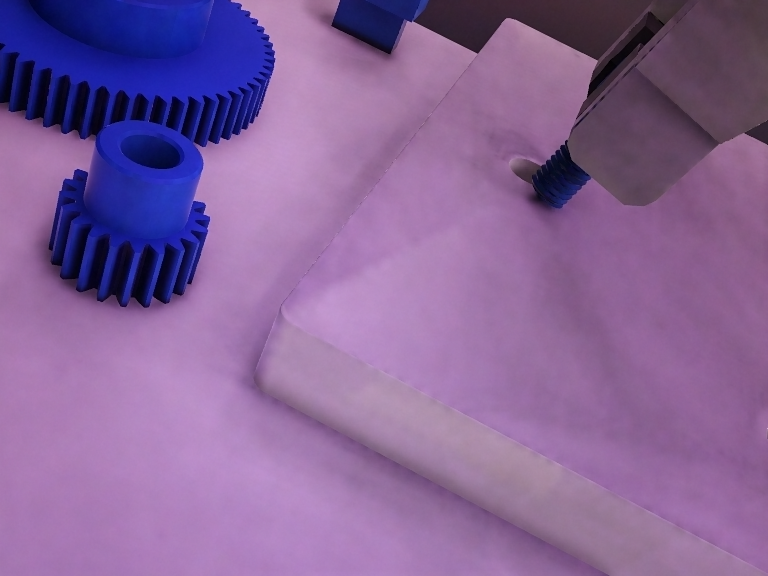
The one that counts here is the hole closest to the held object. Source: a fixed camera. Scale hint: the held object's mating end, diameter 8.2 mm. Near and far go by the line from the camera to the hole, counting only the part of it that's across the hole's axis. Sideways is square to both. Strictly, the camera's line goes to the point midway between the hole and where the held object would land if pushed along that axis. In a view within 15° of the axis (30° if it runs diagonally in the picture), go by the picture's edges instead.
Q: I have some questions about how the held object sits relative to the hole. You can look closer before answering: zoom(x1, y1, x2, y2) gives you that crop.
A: zoom(470, 130, 620, 280)
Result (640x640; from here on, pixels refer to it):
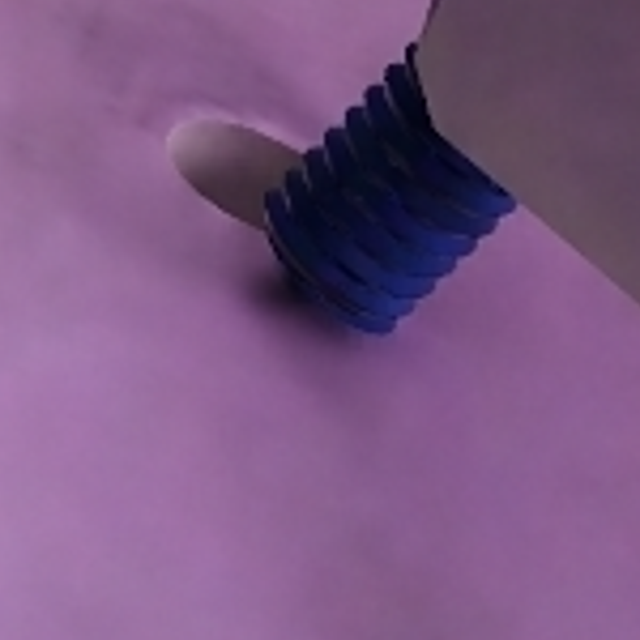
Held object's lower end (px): [325, 265]
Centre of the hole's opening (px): [260, 178]
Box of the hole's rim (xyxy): [171, 119, 350, 238]
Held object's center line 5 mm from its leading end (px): [403, 188]
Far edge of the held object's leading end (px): [341, 231]
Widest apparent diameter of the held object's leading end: 188 px
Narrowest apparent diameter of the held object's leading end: 71 px
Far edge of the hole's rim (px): [282, 140]
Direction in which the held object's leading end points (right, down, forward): [-0.58, 0.61, 0.54]
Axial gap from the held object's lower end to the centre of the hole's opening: 1.3 mm
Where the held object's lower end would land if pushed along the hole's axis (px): [312, 289]
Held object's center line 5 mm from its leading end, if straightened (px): [376, 173]
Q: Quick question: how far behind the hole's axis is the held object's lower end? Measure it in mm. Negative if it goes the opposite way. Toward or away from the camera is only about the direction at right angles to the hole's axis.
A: -7.6
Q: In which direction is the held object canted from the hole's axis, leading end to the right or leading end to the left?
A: Left
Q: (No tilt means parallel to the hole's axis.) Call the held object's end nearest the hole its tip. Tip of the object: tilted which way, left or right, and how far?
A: 15° to the left
